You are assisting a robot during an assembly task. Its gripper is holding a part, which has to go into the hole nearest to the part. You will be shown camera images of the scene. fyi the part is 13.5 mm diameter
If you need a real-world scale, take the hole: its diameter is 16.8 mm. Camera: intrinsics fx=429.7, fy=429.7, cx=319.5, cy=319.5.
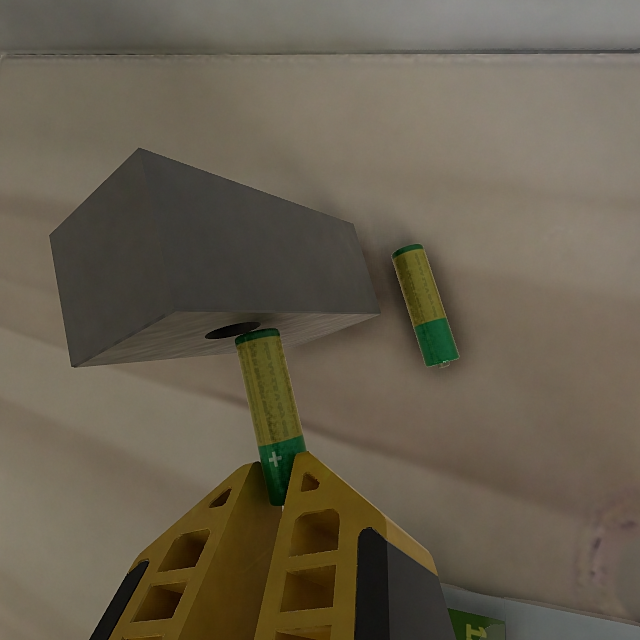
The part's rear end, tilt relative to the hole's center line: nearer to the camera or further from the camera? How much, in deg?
1° further

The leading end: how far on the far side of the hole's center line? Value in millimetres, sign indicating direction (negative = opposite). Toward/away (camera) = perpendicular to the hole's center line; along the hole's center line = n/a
0.0

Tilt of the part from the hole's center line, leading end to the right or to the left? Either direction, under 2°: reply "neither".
neither

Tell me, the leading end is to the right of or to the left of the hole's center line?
Right

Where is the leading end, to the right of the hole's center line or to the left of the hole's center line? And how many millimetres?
6.5 mm right

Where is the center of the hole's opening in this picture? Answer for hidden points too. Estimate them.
(233, 330)

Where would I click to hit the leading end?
(256, 332)

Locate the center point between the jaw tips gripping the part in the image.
(284, 463)

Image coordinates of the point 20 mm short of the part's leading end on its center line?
(270, 397)

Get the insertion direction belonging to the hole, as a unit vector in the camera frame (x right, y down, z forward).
[-0.27, -0.95, 0.18]

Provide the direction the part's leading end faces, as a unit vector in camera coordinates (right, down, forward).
[-0.24, -0.96, 0.16]

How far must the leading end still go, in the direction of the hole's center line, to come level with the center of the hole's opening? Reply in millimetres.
2.0 mm

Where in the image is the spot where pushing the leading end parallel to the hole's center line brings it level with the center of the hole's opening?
(254, 325)

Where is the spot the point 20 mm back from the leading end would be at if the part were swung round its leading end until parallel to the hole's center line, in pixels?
(272, 397)
